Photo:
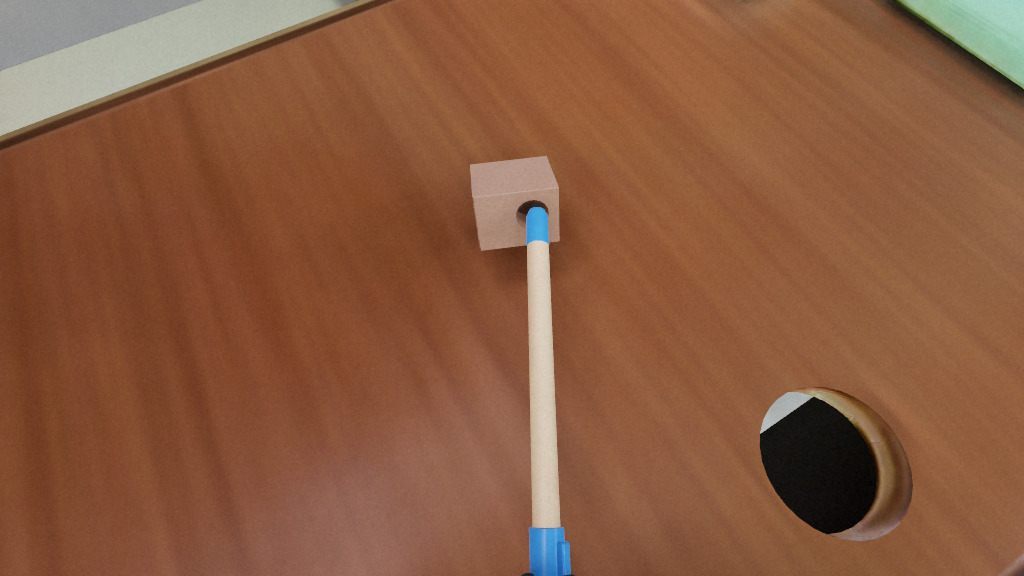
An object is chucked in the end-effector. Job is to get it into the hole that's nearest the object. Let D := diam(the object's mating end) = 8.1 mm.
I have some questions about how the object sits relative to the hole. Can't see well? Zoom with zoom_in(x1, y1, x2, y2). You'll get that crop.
zoom_in(430, 140, 610, 320)
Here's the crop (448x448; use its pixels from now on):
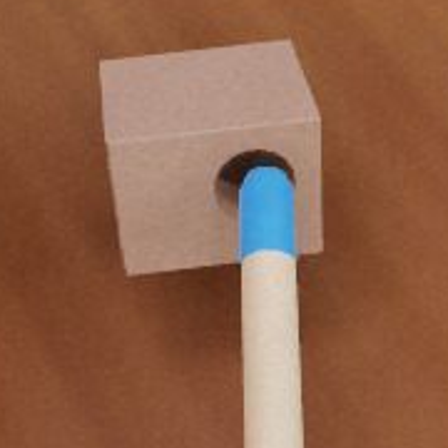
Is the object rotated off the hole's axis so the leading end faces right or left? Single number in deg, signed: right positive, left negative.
12
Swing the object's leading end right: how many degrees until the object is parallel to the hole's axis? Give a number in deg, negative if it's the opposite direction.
-12
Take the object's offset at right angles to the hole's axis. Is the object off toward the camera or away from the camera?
toward the camera
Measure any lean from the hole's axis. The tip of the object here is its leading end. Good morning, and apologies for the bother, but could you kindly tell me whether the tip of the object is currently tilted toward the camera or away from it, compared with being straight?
Toward
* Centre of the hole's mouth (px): [255, 186]
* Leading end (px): [265, 177]
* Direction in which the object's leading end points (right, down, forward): [0.00, -0.91, 0.41]
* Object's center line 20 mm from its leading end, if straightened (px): [286, 251]
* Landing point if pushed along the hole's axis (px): [253, 134]
